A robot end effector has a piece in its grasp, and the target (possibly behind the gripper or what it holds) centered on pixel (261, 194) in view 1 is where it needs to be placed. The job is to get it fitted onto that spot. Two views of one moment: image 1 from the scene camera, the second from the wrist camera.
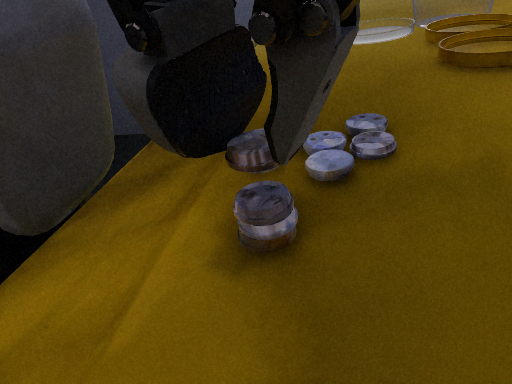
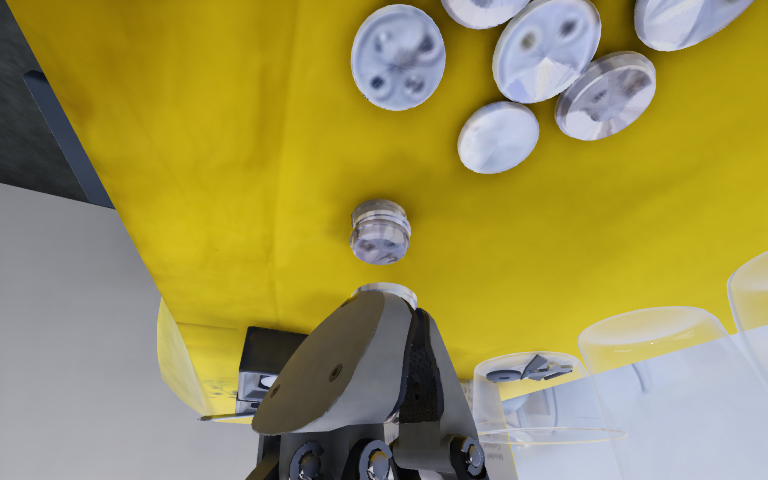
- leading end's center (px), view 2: (383, 298)
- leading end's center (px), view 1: (260, 156)
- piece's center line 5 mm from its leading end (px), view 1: (257, 144)
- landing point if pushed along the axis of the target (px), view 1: (268, 199)
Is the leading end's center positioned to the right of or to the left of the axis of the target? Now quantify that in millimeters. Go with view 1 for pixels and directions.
2 mm right
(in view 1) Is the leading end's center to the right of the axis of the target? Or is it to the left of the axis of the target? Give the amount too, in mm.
2 mm right
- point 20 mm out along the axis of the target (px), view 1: (253, 152)
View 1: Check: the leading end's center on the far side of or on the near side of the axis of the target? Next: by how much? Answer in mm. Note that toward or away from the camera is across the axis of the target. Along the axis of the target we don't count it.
5 mm to the near side
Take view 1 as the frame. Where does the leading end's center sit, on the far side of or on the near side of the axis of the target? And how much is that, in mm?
5 mm to the near side
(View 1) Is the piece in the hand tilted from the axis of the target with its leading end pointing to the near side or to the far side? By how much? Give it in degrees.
1 degree to the near side
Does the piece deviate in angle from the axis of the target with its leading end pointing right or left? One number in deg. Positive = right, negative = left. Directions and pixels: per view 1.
+1
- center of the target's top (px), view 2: (379, 250)
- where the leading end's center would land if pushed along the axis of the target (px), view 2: (384, 256)
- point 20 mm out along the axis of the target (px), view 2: (377, 292)
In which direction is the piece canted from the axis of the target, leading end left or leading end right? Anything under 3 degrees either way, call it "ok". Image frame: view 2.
ok
